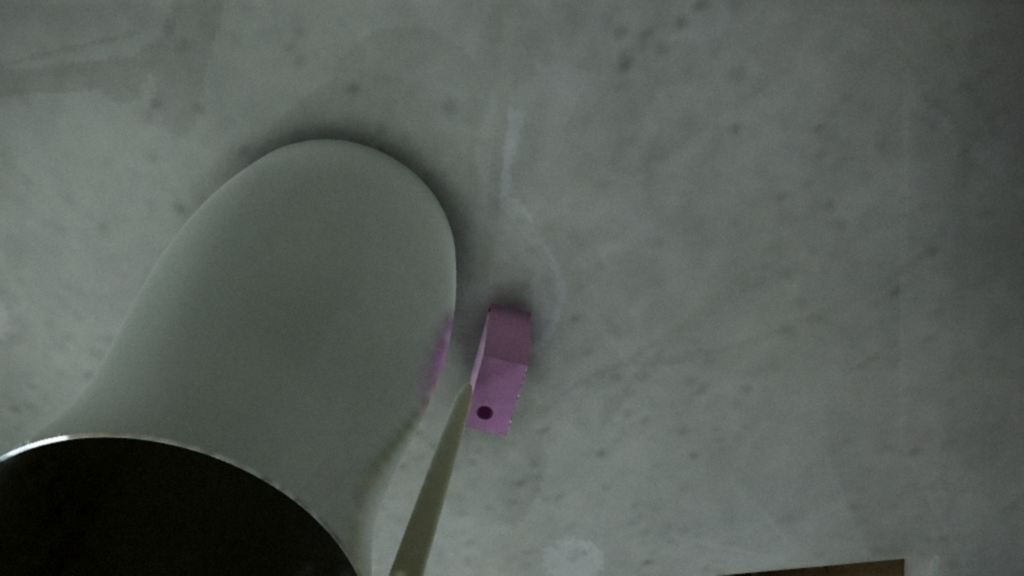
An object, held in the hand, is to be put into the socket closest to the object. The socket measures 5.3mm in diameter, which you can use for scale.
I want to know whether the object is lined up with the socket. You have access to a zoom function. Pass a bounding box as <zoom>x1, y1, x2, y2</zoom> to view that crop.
<zoom>400, 330, 530, 460</zoom>
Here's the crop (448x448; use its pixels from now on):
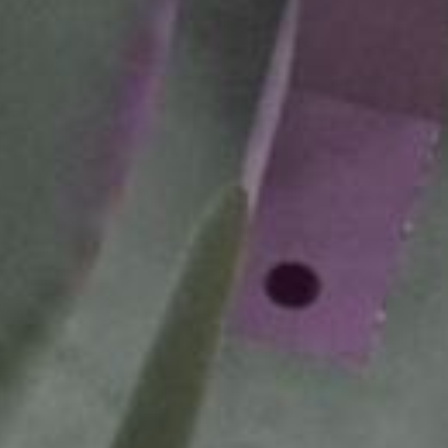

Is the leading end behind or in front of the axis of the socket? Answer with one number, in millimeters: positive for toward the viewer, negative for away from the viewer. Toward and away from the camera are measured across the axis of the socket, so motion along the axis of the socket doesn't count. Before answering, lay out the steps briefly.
Leading end at (234, 194), socket at (292, 285)
Gap along the axis ≈ 1.9 mm
Pushed straight in, it lands at (236, 183)
Its miss has a component of 93.5 px toward the viewer
Scale that way ≈ 8.8 px/mm
Offset = 93.5 / 8.8 = 10.6 mm
So: 10.6

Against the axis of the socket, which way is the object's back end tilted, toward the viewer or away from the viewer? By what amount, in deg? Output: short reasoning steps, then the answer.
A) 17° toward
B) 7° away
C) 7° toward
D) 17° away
If it were straight, the object would be seen about 34° from end-on
It's seen about 17° from end-on
Its back end leans 34 - 17 = 17° toward the viewer, so its leading end points away from the viewer
So: A

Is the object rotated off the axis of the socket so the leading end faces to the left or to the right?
Right
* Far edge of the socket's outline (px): (288, 308)
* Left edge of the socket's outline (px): (264, 281)
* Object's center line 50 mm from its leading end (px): (174, 378)
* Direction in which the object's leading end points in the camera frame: [0.05, -0.18, 0.98]
